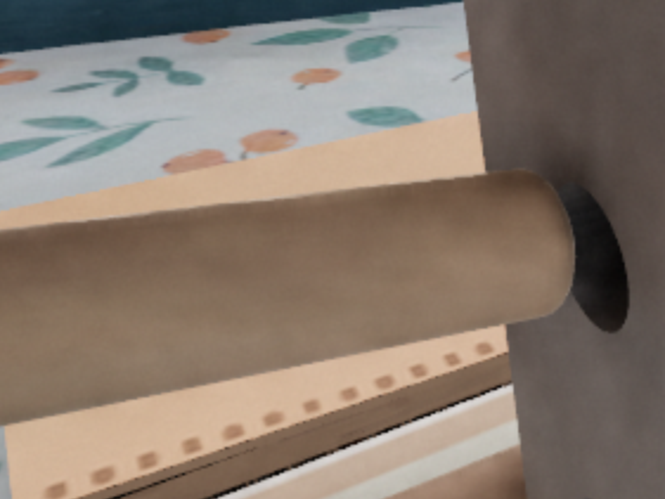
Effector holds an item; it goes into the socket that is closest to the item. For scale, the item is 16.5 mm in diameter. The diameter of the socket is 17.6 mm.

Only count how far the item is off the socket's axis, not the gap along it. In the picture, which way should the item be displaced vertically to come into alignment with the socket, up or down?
Down

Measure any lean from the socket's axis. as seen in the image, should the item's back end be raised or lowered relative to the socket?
it should be lowered.

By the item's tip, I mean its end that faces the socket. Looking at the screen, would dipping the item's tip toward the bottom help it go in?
No

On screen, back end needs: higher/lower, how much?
Lower, 7°
